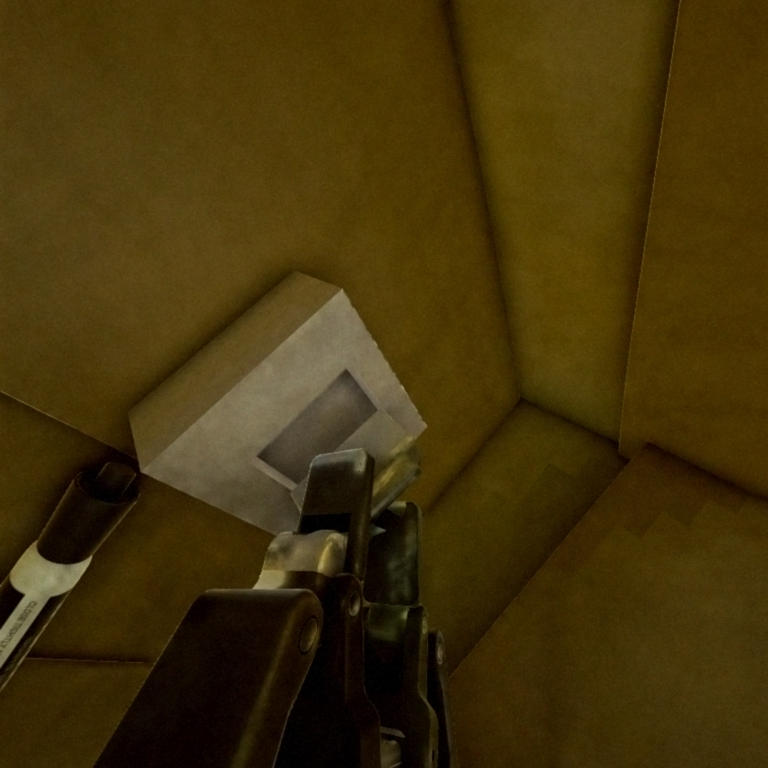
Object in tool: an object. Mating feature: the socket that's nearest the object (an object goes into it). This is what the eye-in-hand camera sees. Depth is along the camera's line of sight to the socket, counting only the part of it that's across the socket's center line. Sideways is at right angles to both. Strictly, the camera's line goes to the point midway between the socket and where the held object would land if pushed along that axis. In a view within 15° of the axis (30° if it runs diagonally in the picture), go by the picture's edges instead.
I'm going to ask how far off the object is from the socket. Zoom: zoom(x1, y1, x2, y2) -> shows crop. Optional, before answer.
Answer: zoom(140, 290, 490, 640)
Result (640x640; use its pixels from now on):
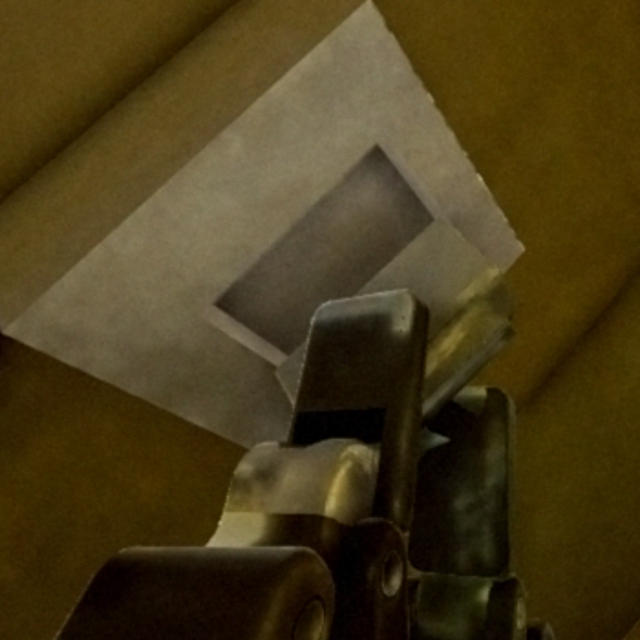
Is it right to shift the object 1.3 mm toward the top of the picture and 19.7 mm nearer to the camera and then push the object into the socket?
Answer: No. Swing the object's tail end 4 deg toward the top of the picture, pivoting on its leading end. Then make that move, and guide it straight in.
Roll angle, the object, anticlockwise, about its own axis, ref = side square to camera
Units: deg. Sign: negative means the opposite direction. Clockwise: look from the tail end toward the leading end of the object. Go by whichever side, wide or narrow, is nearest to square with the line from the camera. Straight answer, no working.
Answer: +4
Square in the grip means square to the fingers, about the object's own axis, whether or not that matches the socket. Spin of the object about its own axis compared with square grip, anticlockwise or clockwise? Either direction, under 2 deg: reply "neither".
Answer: neither
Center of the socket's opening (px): (358, 279)
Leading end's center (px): (404, 334)
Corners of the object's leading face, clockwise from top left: (271, 370), (438, 214), (505, 306), (375, 435)
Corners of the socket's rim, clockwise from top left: (199, 315), (386, 132), (474, 253), (335, 404)
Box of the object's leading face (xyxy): [271, 214, 505, 435]
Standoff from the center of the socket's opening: 2.3 mm
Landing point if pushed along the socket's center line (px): (398, 328)
